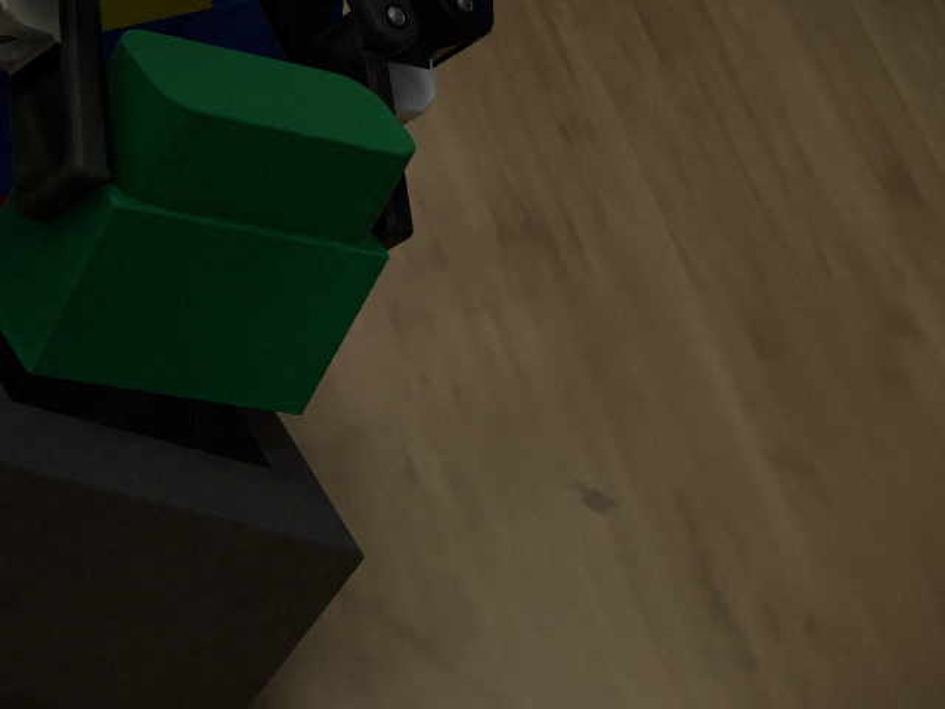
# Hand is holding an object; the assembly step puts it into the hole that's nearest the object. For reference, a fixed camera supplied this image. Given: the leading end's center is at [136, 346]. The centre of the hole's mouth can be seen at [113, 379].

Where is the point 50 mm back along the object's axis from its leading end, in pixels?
[252, 129]

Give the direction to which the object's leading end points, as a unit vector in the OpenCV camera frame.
[-0.46, 0.80, 0.39]

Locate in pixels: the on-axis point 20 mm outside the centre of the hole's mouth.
[170, 301]

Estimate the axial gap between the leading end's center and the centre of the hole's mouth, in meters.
0.009 m

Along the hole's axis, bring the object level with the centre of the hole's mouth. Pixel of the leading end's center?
[109, 383]

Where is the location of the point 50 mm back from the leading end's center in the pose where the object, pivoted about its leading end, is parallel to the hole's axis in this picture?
[283, 145]

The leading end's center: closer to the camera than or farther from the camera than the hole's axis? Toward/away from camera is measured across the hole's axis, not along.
Closer

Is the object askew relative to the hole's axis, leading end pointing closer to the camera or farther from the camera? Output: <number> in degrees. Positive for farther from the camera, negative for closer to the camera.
2

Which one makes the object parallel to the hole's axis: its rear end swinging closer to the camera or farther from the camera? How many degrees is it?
Farther, 2 degrees

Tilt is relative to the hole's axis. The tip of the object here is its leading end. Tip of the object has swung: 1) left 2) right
2

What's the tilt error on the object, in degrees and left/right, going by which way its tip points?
7° right

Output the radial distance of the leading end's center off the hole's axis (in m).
0.002 m
